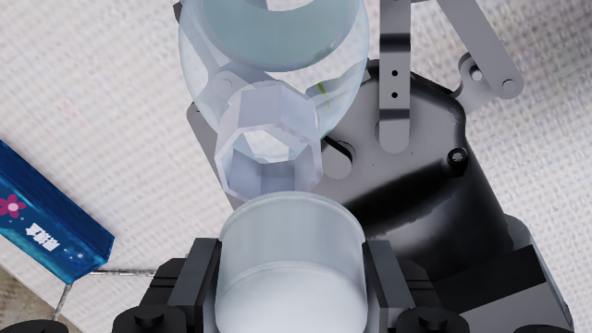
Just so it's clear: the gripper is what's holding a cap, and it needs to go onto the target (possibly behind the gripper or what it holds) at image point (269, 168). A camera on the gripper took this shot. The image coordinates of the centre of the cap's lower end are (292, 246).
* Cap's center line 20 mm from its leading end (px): (291, 314)
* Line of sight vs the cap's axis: 44°
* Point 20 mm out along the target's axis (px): (266, 222)
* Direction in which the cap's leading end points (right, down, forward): [0.00, -0.61, 0.79]
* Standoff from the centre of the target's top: 18.3 mm
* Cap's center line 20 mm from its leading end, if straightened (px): (292, 313)
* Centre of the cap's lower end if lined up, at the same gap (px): (266, 217)
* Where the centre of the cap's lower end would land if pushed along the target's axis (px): (292, 196)

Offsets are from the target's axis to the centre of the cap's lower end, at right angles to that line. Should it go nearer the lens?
Yes

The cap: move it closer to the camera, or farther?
Closer

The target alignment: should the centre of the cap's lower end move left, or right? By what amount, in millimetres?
Left, 5.9 mm

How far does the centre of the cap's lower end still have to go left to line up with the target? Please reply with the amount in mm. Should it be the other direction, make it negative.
5.9
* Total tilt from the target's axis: 1°
